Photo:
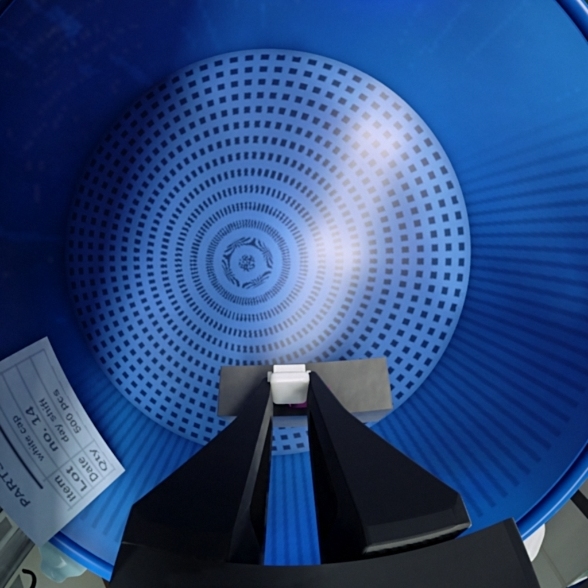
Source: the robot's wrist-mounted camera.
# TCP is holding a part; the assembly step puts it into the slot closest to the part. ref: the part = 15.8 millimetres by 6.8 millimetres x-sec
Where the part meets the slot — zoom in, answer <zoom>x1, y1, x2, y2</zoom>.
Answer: <zoom>250, 320, 360, 430</zoom>
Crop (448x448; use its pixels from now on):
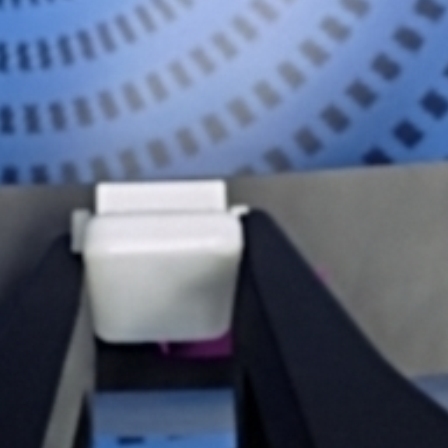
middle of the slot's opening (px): (231, 318)
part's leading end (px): (160, 313)
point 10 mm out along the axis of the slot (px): (224, 297)
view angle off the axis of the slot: 13.1°
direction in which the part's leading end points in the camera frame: [-0.02, 0.66, 0.75]
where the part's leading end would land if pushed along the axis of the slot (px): (166, 323)
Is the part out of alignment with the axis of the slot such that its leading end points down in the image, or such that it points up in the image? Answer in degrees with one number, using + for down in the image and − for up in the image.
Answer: 8.0
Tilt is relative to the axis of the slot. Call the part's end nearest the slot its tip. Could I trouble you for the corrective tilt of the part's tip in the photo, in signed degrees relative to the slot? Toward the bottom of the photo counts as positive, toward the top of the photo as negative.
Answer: -8.0°
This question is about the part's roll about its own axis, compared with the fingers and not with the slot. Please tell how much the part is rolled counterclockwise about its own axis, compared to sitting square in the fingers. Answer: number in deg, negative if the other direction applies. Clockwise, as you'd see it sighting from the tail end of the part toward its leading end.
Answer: 1.5
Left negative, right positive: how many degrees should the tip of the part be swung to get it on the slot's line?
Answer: 6.9°
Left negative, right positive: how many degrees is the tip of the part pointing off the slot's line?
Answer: -6.9°
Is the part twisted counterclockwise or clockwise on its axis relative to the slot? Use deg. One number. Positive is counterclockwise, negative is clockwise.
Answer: 1.8
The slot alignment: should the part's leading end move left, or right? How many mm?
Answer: 6.9 mm right
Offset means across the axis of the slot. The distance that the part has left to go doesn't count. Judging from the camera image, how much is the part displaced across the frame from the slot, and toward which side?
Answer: 6.9 mm toward the left
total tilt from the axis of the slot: 10.6°
